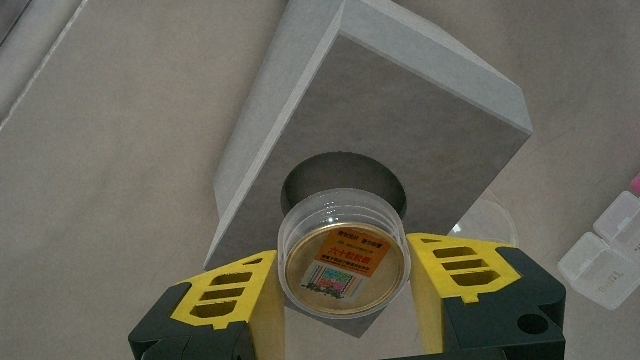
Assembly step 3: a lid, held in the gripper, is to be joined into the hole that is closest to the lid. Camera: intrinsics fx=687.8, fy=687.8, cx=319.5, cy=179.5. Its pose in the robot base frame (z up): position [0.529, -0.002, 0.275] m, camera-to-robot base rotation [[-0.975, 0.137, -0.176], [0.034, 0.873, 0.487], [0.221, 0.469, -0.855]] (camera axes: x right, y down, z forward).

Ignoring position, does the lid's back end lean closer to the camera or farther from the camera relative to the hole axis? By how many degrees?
Closer, 2.7 deg

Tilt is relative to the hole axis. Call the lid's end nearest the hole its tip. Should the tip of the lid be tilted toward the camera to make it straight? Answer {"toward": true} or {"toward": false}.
{"toward": true}

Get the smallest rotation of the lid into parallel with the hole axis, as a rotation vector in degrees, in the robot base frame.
[-2, 10, 0]

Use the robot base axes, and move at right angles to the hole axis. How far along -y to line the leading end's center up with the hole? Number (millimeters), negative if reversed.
-2.7

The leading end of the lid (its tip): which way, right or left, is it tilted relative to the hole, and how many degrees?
Left, 9.5°

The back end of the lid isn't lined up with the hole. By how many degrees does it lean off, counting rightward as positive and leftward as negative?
+9.5°

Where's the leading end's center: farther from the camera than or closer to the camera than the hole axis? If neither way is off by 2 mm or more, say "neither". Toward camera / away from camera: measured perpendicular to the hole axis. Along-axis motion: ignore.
Closer

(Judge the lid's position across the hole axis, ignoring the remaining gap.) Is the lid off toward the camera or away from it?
toward

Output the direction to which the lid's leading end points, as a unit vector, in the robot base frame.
[-0.17, -0.07, -0.98]

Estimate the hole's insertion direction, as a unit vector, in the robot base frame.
[-0.33, -0.09, -0.94]
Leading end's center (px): (340, 240)
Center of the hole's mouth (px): (342, 205)
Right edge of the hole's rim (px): (405, 213)
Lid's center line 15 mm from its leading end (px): (345, 272)
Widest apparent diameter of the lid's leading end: 126 px
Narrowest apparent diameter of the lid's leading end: 99 px
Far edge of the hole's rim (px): (336, 252)
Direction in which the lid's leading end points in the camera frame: [-0.06, -0.54, 0.84]
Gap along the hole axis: 21.6 mm
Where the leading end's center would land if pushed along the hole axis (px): (346, 198)
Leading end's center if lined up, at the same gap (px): (337, 246)
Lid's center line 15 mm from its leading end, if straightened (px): (336, 273)
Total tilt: 9.9 deg
